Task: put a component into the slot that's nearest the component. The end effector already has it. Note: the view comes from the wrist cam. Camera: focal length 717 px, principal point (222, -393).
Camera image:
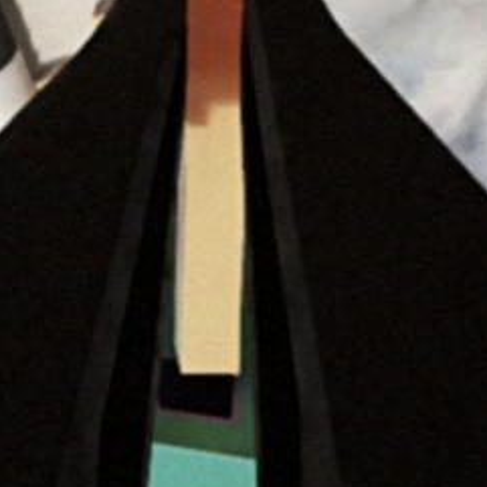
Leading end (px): (206, 359)
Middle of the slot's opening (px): (192, 387)
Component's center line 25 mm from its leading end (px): (207, 265)
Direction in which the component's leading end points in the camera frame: [-0.01, 0.94, 0.33]
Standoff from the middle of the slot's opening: 1.9 mm
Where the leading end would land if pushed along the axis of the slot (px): (206, 367)
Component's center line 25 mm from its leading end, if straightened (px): (206, 250)
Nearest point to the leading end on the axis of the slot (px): (192, 379)

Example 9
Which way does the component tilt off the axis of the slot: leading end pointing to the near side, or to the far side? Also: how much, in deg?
Far side, 5°

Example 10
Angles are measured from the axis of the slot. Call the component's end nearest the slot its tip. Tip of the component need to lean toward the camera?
Yes

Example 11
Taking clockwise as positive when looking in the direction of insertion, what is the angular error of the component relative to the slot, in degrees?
-6°

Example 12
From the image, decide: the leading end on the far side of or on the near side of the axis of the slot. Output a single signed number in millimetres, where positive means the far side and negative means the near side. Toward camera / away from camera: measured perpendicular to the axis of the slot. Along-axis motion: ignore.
2.5

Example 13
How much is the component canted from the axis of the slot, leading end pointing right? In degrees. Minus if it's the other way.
0
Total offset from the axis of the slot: 3.5 mm
